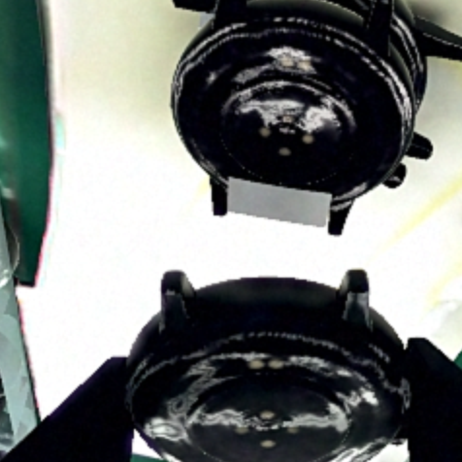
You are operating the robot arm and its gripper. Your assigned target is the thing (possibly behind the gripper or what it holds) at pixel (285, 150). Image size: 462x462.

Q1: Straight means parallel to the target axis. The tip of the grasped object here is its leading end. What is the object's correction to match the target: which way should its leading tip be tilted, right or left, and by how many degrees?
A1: Right, 8 degrees

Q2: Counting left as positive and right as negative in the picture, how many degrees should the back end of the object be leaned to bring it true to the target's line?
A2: 8°

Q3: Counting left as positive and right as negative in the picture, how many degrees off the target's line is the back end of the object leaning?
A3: -8°

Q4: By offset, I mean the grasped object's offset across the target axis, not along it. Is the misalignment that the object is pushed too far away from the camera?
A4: Yes

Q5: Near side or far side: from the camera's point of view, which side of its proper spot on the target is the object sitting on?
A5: Far side

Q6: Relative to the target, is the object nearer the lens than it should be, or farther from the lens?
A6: Farther

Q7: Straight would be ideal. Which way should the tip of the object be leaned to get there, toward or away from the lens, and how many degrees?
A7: Toward the lens, 5°

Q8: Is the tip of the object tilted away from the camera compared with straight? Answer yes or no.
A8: yes

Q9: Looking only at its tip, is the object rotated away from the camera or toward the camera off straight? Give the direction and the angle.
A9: Away from the camera, 5°

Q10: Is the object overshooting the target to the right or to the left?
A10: right
